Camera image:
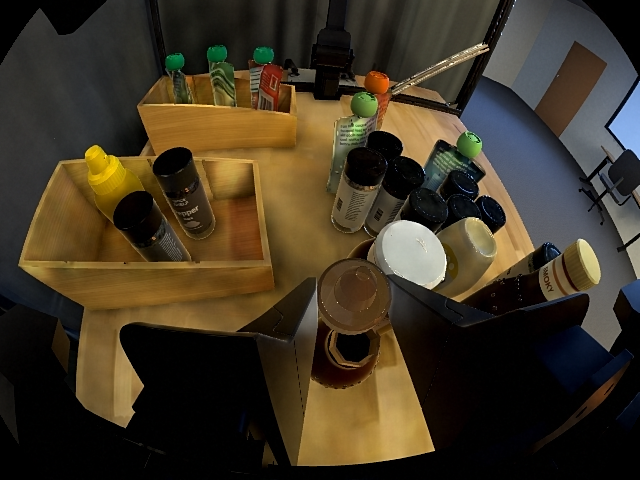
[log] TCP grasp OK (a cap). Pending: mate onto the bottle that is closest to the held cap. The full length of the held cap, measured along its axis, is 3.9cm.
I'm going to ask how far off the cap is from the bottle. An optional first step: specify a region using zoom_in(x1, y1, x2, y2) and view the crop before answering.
zoom_in(290, 190, 500, 400)
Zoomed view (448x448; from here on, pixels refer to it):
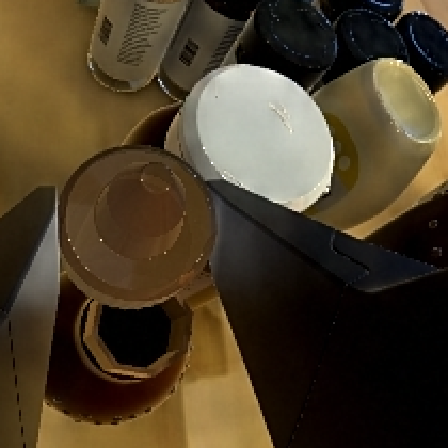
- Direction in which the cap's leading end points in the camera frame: [0.02, 0.45, 0.89]
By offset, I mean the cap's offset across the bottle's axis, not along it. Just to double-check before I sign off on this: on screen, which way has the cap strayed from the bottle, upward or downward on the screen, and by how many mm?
Upward, 16 mm
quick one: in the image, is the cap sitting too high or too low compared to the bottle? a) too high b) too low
a
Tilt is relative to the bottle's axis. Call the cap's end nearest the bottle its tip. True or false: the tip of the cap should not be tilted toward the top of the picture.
True
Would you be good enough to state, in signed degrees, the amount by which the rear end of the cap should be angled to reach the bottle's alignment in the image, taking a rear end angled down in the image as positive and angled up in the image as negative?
-3.6°
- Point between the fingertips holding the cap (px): [120, 208]
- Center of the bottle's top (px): [143, 324]
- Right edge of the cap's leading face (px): [200, 236]
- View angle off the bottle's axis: 16.6 degrees
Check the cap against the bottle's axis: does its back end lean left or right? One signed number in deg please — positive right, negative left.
-7.7
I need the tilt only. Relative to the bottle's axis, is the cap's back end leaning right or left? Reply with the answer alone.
Left
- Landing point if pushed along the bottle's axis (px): [113, 257]
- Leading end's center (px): [129, 238]
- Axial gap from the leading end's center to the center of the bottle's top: 17 mm
